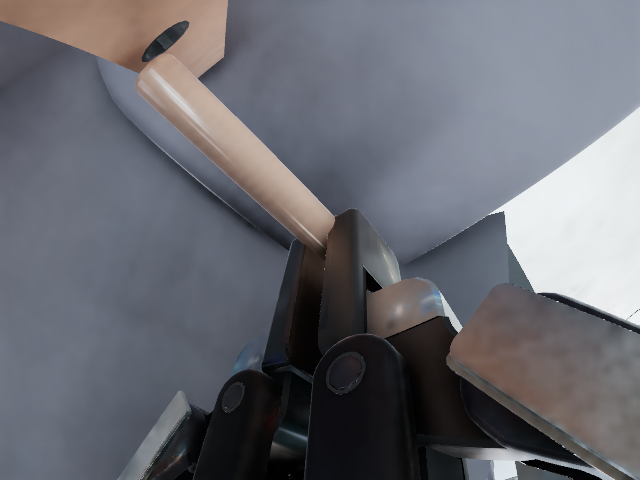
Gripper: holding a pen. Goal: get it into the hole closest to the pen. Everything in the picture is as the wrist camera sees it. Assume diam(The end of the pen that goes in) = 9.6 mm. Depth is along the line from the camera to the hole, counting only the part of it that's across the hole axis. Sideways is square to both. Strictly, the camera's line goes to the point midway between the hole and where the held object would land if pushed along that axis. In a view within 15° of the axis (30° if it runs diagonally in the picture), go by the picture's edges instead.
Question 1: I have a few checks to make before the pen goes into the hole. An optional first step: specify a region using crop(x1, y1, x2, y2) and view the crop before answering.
crop(20, 0, 270, 250)
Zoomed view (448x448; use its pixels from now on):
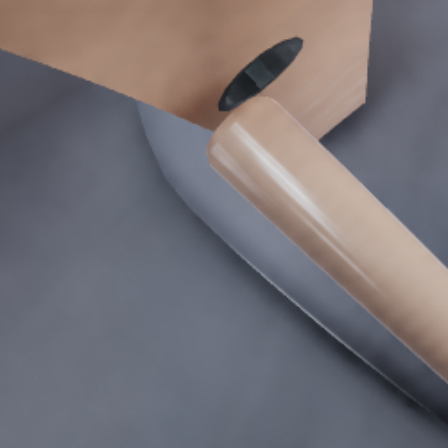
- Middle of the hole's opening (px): (260,74)
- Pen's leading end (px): (232,124)
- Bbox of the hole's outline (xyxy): [226, 44, 295, 104]
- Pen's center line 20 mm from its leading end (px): (360,245)
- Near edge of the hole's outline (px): (253,63)
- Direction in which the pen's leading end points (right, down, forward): [-0.62, -0.58, -0.53]
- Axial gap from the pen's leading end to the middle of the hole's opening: 4.8 mm
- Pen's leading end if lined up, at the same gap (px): (284,101)
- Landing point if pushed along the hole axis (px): (206,94)

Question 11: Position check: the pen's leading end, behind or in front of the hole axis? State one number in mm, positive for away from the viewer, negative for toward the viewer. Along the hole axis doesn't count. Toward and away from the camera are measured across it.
-7.9

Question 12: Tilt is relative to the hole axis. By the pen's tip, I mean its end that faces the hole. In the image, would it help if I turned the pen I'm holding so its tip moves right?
Yes

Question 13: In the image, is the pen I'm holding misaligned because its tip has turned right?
No
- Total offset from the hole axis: 9.9 mm
